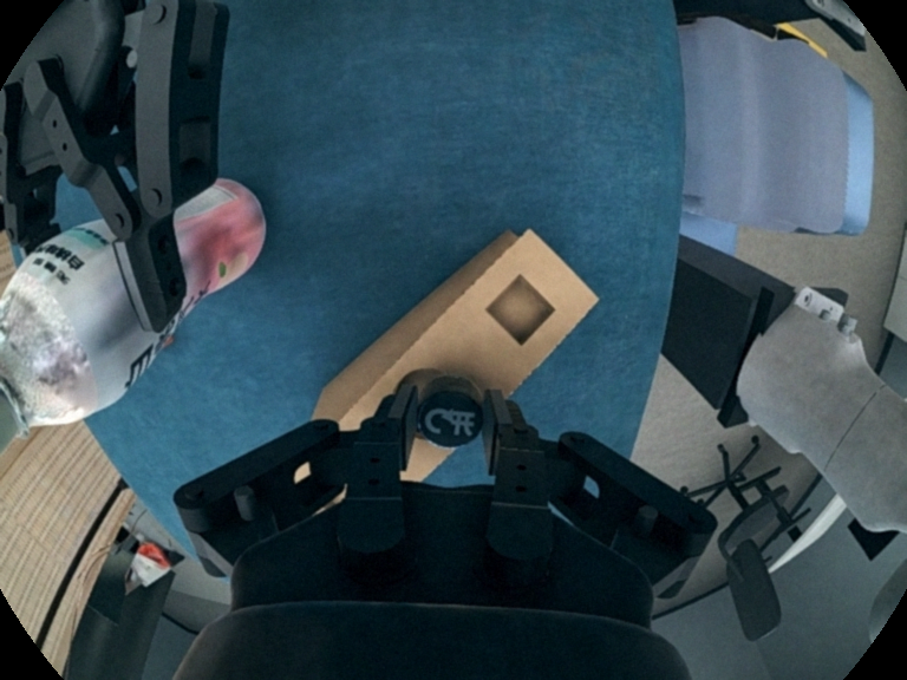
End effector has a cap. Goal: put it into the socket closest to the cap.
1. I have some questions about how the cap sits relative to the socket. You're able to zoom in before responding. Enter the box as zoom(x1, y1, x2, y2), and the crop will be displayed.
zoom(330, 290, 530, 490)
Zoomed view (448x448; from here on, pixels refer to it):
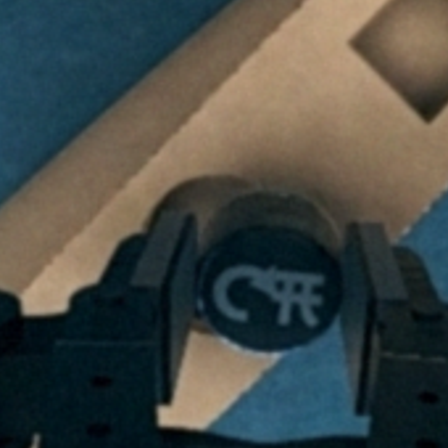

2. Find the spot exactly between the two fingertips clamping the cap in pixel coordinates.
(269, 275)

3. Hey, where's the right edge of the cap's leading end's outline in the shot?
(341, 252)

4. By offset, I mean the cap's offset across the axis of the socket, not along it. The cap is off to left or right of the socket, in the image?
Right

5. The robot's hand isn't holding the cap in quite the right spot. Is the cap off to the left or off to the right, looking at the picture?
It's off to the right.

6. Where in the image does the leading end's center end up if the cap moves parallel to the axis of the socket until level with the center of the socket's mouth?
(269, 248)

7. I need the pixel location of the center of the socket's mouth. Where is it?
(218, 256)

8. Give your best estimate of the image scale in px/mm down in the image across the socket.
4.5

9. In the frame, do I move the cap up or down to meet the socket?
down

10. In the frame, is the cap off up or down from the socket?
up

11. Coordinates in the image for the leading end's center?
(269, 252)

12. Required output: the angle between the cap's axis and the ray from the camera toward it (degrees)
26.4°

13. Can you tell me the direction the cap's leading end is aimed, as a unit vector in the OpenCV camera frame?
[0.01, -0.28, 0.96]

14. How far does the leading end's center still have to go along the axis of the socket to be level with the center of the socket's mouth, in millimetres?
Hard to tell when looking along the axis: probably 0 to 15 mm. A look from the side would settle it.

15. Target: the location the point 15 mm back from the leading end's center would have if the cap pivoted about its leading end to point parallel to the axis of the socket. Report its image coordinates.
(269, 265)

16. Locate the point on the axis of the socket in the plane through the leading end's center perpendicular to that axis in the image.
(216, 260)

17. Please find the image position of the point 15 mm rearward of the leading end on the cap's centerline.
(268, 286)

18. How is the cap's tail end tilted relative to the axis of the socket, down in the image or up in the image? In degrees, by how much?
Down, 17.0°

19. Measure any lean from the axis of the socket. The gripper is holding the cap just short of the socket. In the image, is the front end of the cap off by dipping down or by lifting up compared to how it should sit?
up

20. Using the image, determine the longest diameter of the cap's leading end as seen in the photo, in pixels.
143 px

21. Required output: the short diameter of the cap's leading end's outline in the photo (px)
127 px

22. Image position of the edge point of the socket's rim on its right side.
(300, 256)

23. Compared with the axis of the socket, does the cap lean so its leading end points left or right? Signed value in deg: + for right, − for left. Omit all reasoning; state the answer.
0.9

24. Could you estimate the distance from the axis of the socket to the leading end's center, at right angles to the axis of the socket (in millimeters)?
11.5 mm
